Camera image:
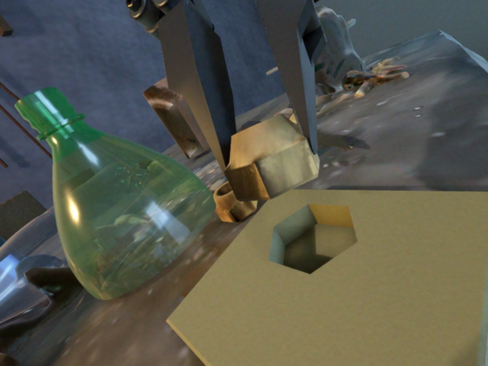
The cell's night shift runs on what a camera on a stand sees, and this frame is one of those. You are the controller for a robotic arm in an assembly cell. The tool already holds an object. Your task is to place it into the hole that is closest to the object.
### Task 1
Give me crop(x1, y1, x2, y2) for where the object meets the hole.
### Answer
crop(208, 60, 488, 340)
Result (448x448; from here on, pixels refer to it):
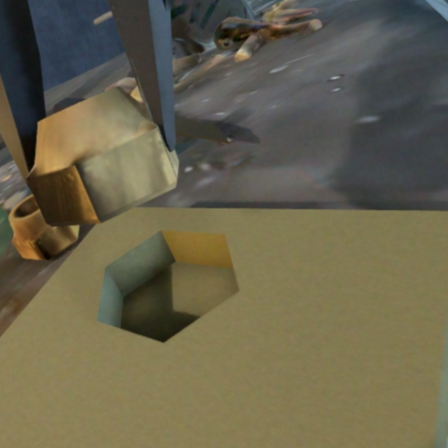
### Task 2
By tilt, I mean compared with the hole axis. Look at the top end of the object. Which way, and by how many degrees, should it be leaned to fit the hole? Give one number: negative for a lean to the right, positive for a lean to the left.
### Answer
+5°
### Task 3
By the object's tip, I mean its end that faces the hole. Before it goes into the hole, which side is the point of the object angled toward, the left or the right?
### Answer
It's angled toward the left.
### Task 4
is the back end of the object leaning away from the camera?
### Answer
yes
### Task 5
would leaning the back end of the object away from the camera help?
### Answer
no
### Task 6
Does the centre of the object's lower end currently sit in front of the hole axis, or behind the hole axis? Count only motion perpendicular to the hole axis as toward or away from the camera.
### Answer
In front
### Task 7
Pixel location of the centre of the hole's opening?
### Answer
(161, 276)
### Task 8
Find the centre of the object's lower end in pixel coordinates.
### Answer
(116, 196)
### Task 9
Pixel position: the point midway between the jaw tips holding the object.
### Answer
(99, 173)
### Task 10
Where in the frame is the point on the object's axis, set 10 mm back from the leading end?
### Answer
(95, 147)
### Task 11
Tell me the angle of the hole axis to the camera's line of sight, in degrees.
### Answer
50
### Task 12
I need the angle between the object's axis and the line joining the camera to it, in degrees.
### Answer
77
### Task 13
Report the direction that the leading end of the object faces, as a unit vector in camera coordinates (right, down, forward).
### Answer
[0.40, 0.90, 0.18]
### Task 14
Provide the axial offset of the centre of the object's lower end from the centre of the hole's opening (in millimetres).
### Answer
23.6
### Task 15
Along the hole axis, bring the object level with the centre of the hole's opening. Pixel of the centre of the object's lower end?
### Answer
(162, 285)
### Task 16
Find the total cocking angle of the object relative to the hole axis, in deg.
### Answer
14
